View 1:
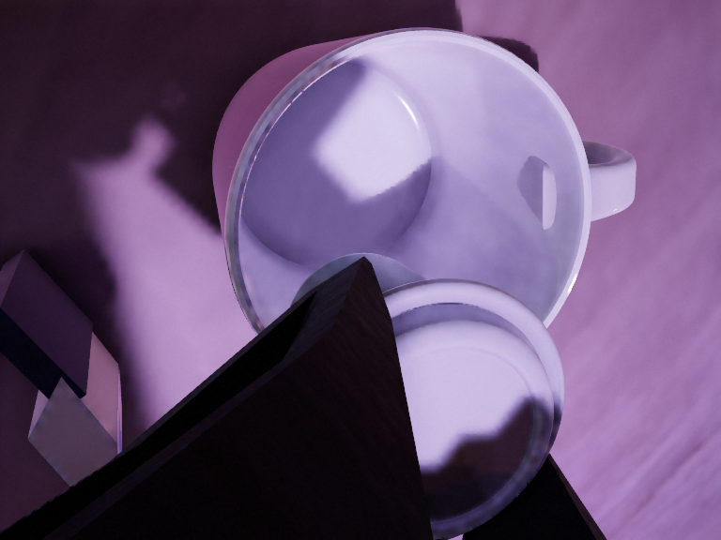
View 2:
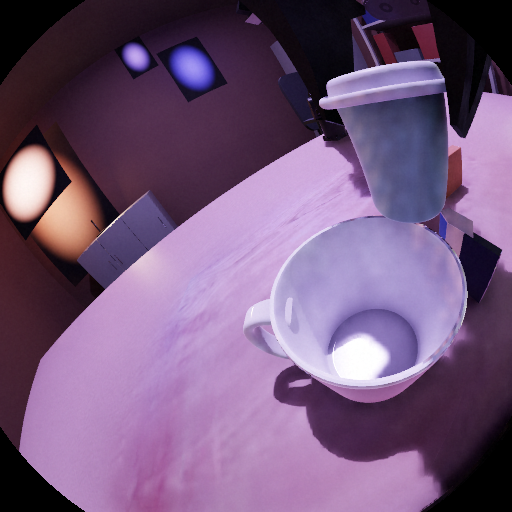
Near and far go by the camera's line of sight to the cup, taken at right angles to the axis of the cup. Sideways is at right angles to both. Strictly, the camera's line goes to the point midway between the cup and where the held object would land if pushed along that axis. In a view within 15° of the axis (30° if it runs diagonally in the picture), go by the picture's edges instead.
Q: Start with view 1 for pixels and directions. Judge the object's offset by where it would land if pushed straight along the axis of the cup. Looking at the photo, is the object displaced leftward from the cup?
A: Yes
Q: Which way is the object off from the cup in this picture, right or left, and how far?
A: Left, 21 mm
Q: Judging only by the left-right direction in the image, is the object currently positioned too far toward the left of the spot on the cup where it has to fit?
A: Yes
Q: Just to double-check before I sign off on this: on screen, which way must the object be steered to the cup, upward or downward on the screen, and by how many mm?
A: Upward, 8 mm
